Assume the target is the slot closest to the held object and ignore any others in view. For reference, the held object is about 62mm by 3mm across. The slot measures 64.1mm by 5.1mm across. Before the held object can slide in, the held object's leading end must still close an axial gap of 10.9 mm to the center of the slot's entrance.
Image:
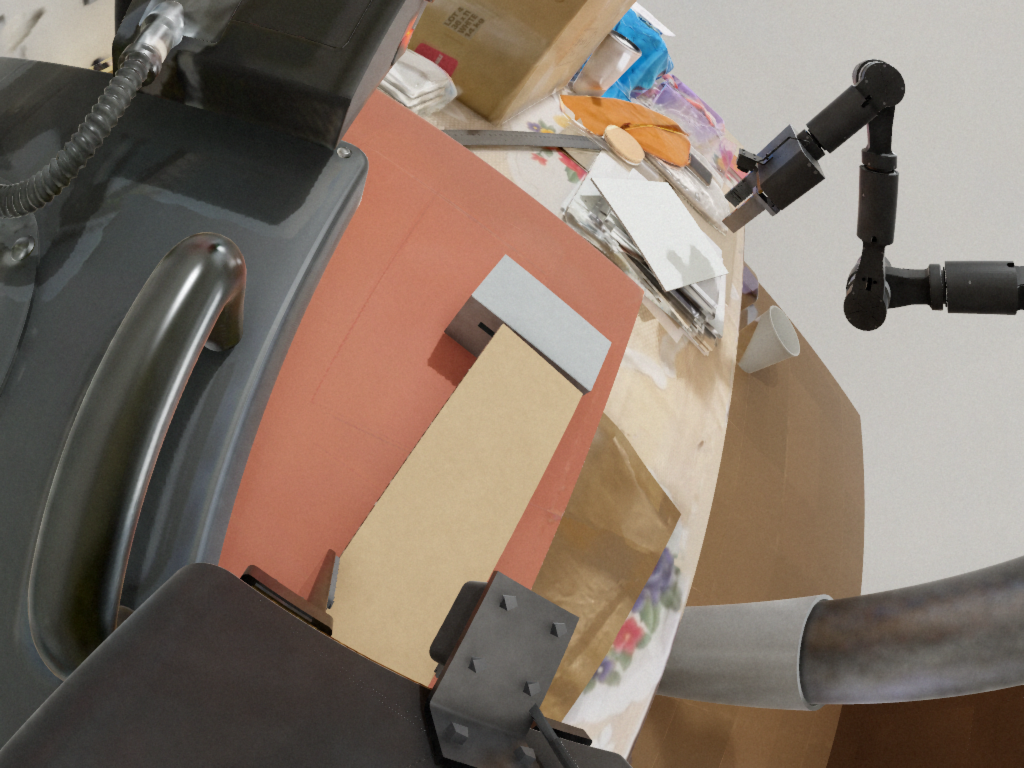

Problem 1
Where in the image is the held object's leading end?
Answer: (543, 360)
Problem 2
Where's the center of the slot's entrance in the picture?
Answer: (519, 355)
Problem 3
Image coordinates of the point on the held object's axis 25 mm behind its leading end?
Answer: (524, 391)
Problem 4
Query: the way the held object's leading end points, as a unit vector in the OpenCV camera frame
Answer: [0.44, -0.70, 0.56]
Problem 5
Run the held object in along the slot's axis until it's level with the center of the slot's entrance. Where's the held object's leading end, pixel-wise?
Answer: (550, 347)
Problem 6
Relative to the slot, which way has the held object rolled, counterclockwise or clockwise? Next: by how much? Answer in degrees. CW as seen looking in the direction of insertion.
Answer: 3.1 degrees clockwise
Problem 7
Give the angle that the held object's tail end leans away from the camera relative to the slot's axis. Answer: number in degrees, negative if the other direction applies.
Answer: +1.1
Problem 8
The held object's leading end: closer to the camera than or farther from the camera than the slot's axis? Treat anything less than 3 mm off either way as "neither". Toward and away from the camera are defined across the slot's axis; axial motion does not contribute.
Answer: Closer
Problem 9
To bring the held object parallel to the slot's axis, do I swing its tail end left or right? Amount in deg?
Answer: 1.0 degrees right
